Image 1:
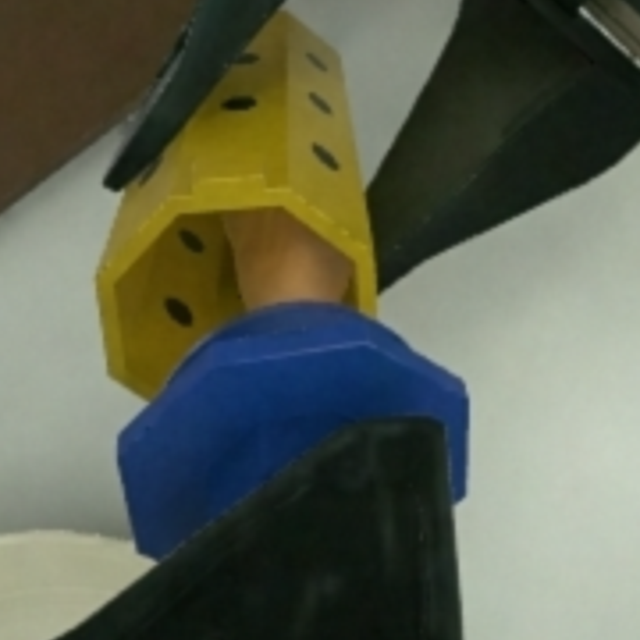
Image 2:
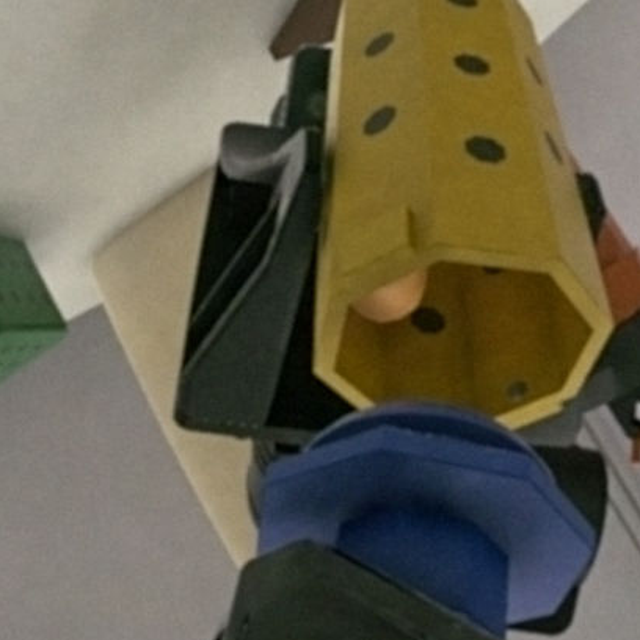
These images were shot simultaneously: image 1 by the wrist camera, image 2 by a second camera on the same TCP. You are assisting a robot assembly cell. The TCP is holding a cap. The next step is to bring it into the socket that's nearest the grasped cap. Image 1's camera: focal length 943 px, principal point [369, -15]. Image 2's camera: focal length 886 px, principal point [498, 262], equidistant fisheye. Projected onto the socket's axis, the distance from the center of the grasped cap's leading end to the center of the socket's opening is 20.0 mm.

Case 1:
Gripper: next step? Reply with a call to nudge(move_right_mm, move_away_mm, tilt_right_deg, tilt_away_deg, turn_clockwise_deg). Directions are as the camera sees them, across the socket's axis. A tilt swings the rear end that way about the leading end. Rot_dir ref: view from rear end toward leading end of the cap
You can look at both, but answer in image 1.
nudge(-8.4, 1.7, -5, -10, 0)
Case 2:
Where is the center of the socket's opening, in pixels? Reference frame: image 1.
[239, 316]
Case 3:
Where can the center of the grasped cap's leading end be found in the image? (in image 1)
[291, 388]
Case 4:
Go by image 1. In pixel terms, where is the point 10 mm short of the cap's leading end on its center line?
[298, 446]
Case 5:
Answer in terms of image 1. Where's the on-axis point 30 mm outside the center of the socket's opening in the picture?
[230, 448]
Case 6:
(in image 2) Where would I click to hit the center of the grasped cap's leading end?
[428, 475]
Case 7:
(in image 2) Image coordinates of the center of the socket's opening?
[462, 351]
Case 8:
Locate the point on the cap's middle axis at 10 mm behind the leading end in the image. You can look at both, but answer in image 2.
[421, 529]
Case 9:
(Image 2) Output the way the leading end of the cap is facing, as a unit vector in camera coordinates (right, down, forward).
[0.04, -0.63, 0.78]
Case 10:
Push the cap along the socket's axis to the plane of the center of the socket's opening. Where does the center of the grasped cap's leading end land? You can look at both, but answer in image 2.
[421, 372]
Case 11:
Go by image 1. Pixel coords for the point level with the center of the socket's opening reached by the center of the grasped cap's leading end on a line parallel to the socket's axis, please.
[290, 308]
